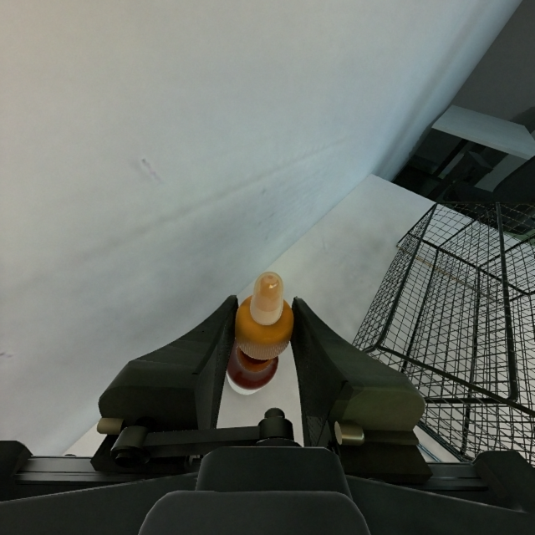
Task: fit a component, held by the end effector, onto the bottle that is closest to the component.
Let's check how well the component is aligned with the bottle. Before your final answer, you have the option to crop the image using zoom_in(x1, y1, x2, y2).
zoom_in(210, 260, 340, 390)
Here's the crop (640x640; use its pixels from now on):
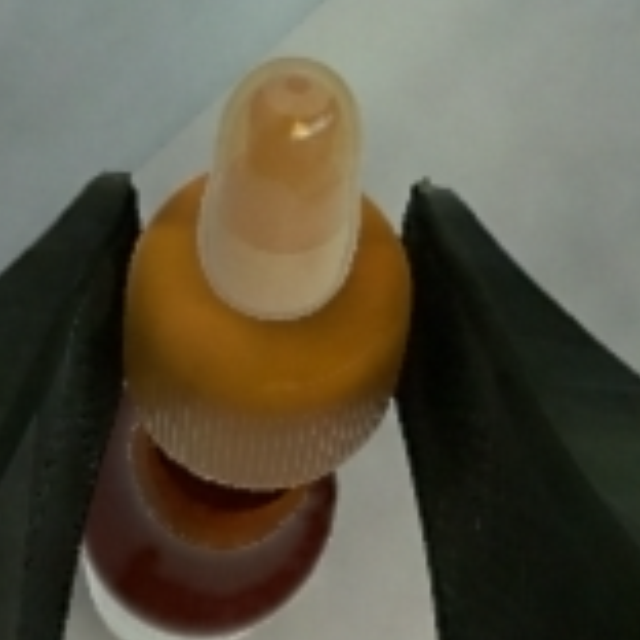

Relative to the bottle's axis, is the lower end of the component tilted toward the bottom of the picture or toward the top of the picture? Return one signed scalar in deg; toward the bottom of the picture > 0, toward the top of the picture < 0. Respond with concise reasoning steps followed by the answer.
Lower end at (261, 347)
30 mm back along its center line: (277, 201)
If it were straight, that would be at (299, 244)
The difference has a component of 43.8 px toward the top of the picture
At about 9.66 px/mm, that's 43.8 / 9.66 = 4.5 mm
Its top leans asin(4.5 / 30) = 9° that way, so its lower end points toward the bottom of the picture
Final answer: 9

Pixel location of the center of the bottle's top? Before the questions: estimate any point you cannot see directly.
(235, 419)

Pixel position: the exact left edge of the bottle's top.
(151, 416)

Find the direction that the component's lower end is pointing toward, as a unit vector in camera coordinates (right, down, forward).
[-0.07, 0.71, 0.70]

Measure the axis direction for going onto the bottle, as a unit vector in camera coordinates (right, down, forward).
[-0.14, 0.59, 0.79]

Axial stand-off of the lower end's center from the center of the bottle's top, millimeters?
Hard to tell from nearly end-on: about 21 to 37 mm. A side view would help.

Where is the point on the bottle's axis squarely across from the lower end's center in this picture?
(261, 348)

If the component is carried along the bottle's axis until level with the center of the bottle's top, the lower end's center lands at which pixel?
(235, 418)
